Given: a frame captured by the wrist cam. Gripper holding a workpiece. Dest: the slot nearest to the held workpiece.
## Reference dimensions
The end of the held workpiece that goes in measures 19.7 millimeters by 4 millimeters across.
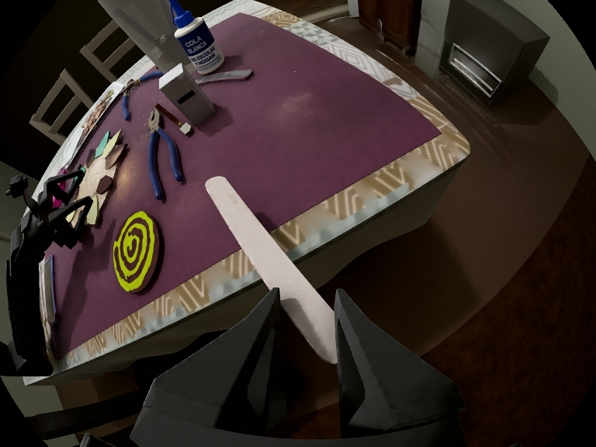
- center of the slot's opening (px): (186, 97)
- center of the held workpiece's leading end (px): (212, 179)
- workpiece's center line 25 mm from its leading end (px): (221, 192)
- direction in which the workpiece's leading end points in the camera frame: [-0.56, -0.58, 0.59]
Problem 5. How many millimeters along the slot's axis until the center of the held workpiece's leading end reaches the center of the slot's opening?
Can't tell exactly at this size: about 143 to 177 mm. A closer look would help.
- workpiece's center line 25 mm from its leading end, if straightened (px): (220, 200)
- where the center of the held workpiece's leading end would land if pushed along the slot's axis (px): (189, 97)
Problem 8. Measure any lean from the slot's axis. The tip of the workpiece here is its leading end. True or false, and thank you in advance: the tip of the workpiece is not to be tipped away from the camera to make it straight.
True
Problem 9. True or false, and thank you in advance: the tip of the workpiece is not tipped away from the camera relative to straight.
False
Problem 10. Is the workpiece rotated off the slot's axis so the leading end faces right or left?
left
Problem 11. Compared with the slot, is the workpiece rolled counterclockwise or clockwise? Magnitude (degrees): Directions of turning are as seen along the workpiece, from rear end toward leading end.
27° clockwise
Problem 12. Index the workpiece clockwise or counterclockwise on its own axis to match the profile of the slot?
counterclockwise
